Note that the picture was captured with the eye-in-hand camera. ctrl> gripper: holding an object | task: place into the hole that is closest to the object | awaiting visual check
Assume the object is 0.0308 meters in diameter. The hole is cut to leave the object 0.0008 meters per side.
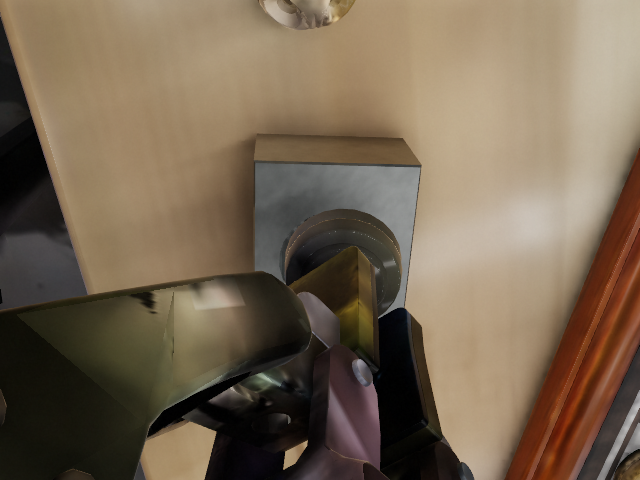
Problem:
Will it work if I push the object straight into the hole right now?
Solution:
No. Swing the object's back end 6.1 degrees to the right and 2.5 degrees nearer to the camera, pivoting on its leading end. Move the object 3 mm to the left and 11 mm further from the camera. Then push it straight in.
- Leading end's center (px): (343, 261)
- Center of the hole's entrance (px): (332, 261)
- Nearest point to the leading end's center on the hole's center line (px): (339, 298)
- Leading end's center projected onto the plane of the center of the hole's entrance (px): (335, 227)
